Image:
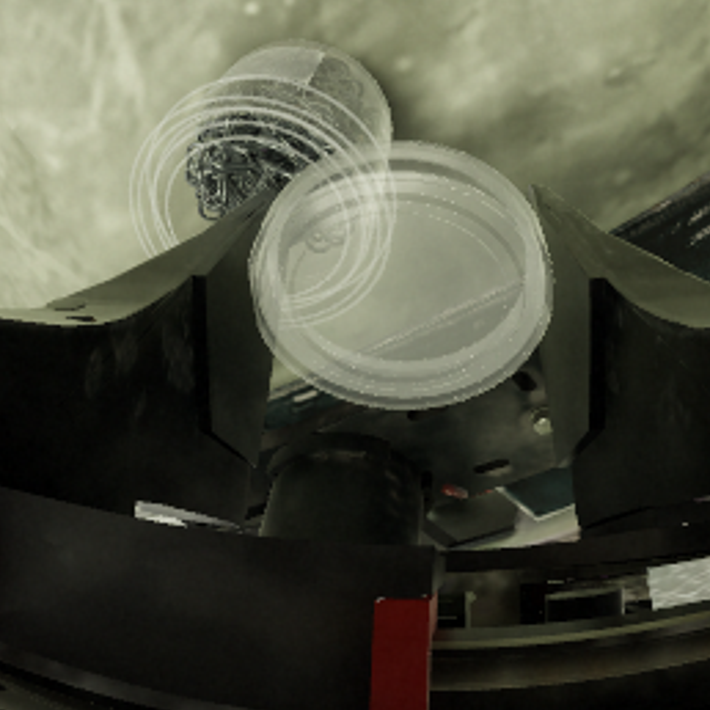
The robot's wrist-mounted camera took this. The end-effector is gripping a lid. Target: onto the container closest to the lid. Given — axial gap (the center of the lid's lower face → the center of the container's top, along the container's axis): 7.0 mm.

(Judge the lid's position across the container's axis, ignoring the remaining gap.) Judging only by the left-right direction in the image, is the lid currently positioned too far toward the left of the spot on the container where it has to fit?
No
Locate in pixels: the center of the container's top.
(253, 225)
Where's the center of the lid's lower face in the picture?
(401, 270)
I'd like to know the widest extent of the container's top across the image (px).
224
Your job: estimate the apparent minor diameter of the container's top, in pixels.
181
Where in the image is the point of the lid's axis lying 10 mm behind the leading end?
(399, 301)
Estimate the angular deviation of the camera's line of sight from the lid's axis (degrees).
36
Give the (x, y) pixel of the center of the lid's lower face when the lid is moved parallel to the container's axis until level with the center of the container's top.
(403, 251)
